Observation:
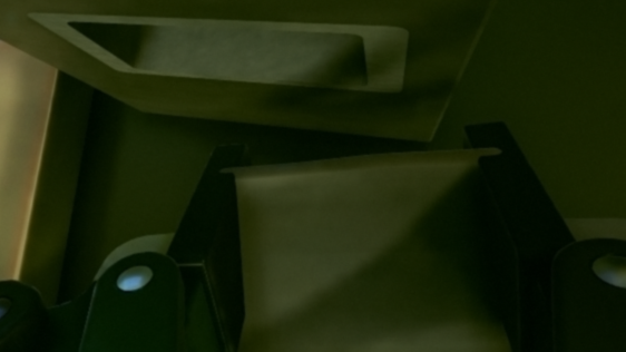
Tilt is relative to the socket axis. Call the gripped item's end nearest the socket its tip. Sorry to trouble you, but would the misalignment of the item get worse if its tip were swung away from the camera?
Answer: No
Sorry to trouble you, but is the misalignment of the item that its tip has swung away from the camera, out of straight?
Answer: No
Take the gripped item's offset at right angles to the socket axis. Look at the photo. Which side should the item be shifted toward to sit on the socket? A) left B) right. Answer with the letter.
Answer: A
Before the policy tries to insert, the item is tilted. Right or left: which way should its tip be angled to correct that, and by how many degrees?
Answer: Right, 11 degrees
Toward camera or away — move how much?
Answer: 5.1 mm toward the camera.
